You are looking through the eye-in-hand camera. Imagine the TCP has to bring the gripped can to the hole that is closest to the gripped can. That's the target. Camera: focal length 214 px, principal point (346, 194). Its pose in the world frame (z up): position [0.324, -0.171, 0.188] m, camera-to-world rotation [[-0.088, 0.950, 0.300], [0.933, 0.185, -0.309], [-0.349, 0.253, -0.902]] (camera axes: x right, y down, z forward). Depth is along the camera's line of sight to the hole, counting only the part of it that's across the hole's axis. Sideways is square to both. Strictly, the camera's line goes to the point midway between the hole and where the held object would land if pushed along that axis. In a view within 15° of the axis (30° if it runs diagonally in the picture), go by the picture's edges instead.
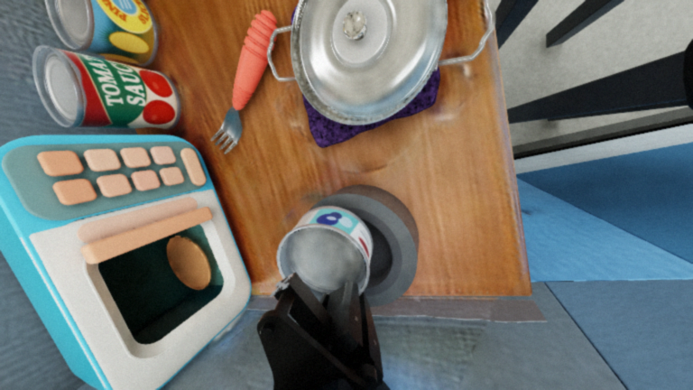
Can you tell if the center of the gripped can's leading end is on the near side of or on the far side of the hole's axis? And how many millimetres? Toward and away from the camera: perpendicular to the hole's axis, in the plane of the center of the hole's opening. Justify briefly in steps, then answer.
Leading end at (333, 242), hole at (352, 253)
Gap along the axis ≈ 8.0 mm
Pushed straight in, it lands at (336, 238)
Its miss has a component of 2.4 px to the near side
Scale that way ≈ 0.98 px/mm
Offset = 2.4 / 0.98 = 2.4 mm
Answer: 2.4 mm to the near side
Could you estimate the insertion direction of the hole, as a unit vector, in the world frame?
[0.00, 0.00, -1.00]
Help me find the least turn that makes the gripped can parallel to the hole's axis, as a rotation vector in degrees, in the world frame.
[10, -3, 0]
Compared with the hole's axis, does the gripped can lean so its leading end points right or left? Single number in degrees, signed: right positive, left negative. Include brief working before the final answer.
Leading end at (333, 242)
30 mm back along its center line: (322, 265)
If it were straight, that would be at (315, 262)
The difference has a component of 7.7 px right
At about 1.45 px/mm, that's 7.7 / 1.45 = 5.3 mm
Its rear end leans asin(5.3 / 30) = 10° that way, so its leading end points left
Answer: -10
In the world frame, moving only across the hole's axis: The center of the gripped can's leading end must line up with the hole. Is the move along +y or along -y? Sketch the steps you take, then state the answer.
Move right ≈ 18.2 mm, along [0.46, 0.89, 0.00]
Move to the far side ≈ 2.5 mm, along [0.89, -0.46, 0.00]
y: 18.2 × 0.89 + 2.5 × -0.46 = 15.0 mm
Answer: +y
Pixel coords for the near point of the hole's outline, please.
(374, 225)
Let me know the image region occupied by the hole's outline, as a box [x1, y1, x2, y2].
[316, 216, 392, 288]
